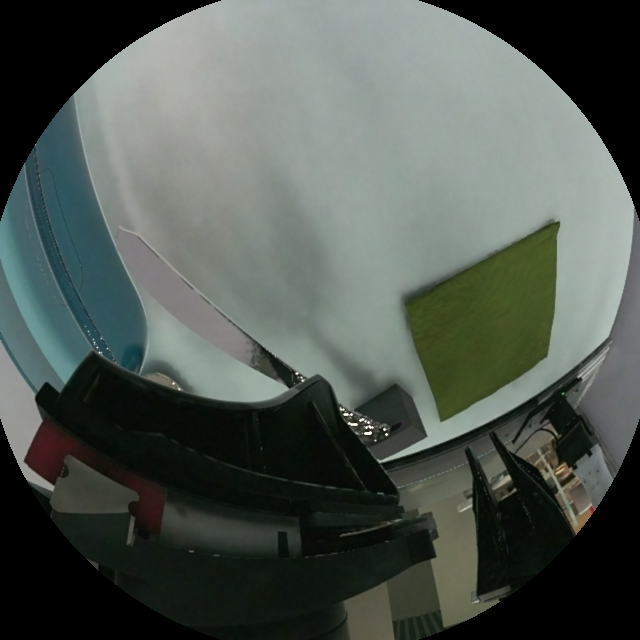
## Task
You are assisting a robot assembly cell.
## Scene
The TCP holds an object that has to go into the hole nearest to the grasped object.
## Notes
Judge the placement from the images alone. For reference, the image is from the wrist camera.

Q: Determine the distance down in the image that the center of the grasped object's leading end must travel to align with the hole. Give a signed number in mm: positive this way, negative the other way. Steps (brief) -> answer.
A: Leading end at (384, 437), hole at (389, 430)
Gap along the axis ≈ 0.8 mm
Pushed straight in, it lands at (384, 438)
Its miss has a component of 8.6 px down in the image
Scale that way ≈ 1.15 px/mm
Offset = 8.6 / 1.15 = 7.5 mm
Answer: -7.5

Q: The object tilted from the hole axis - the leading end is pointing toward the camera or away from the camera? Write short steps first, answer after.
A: If it were straight, the object would be seen about 37° from end-on
It's seen about 33° from end-on
Its back end leans 37 - 33 = 4° toward the camera, so its leading end points away from the camera
Answer: away

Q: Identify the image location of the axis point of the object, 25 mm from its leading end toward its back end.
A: (369, 429)

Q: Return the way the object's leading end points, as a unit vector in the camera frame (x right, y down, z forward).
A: [0.66, 0.61, 0.44]

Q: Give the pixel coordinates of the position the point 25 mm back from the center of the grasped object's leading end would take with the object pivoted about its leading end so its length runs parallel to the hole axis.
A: (367, 428)
